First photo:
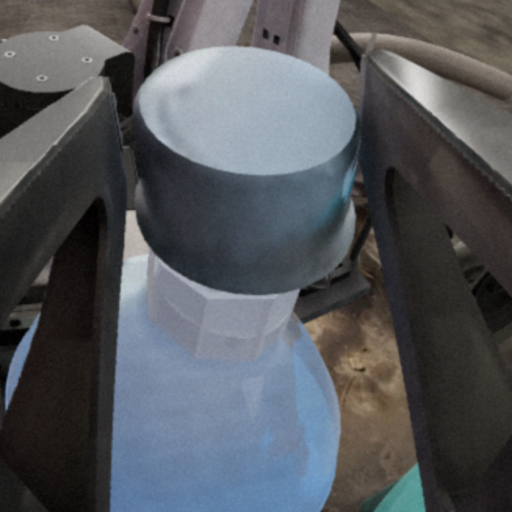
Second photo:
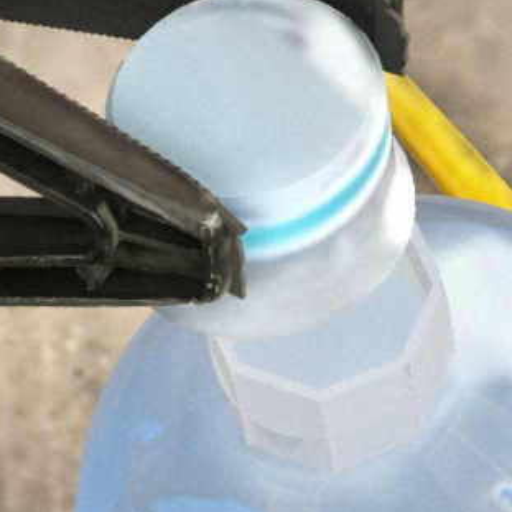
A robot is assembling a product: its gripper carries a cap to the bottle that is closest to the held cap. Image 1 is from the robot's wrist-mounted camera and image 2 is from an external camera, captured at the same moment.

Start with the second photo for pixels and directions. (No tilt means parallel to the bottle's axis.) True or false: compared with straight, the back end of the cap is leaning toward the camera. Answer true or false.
false
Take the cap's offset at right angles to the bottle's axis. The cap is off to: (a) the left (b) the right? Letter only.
a
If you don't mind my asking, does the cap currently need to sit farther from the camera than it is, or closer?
closer
